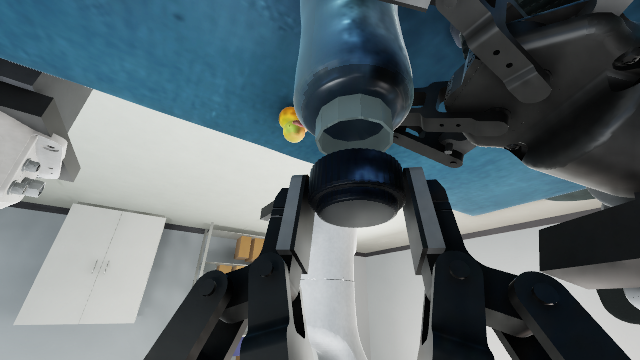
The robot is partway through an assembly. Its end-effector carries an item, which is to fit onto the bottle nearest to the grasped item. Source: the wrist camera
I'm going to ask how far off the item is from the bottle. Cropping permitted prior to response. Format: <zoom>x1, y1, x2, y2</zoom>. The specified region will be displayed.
<zoom>300, 80, 460, 240</zoom>
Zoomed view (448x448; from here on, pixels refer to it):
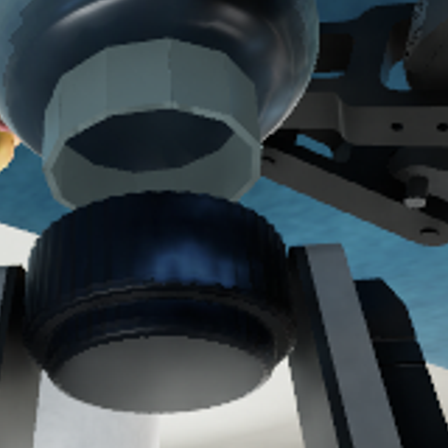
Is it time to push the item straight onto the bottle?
Not yet. Tilt the item's rear end 4 degrees away from the camera, pivoting on its leading end. Shift the item 6.4 mm toward the camera. Then slide it straight on.
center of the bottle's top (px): (150, 175)
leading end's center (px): (153, 265)
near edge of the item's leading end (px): (150, 187)
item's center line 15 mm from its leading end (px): (156, 348)
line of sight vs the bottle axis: 55 degrees
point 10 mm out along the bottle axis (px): (152, 227)
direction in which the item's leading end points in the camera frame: [0.04, -0.87, 0.50]
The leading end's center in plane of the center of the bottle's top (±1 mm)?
no
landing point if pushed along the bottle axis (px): (150, 196)
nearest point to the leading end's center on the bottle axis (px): (153, 246)
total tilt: 4 degrees
